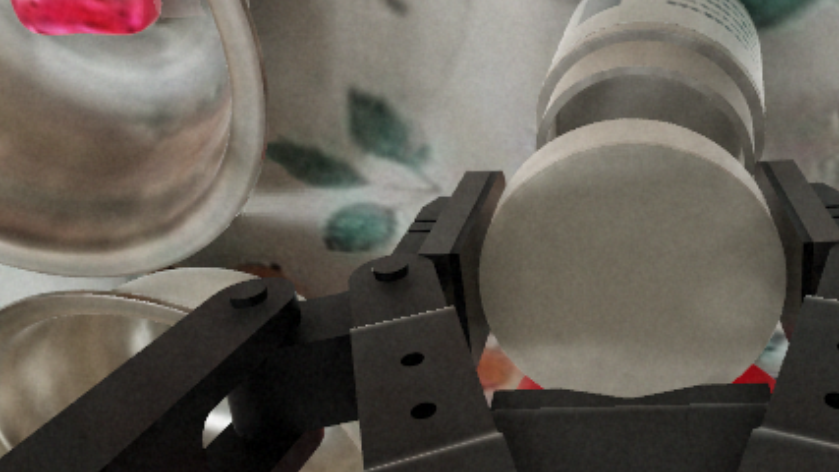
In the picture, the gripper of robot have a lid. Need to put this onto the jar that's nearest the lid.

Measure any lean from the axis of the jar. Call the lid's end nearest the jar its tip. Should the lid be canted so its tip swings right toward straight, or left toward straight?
Right

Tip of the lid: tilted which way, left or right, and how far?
4° to the left

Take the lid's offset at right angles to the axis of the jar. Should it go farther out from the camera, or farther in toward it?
Farther in toward the camera, 6.6 mm.

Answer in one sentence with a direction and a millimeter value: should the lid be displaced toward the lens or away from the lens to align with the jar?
It should be displaced 6.6 mm toward the lens.

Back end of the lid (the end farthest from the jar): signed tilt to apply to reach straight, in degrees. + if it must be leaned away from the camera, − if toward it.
13°
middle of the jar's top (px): [642, 164]
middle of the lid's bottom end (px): [631, 253]
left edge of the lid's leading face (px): [490, 233]
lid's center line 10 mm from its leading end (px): [631, 281]
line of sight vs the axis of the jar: 34°
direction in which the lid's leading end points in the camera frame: [0.03, -0.33, 0.94]
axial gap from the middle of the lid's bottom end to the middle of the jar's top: 19.0 mm
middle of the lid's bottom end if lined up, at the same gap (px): [632, 224]
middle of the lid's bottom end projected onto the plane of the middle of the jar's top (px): [641, 191]
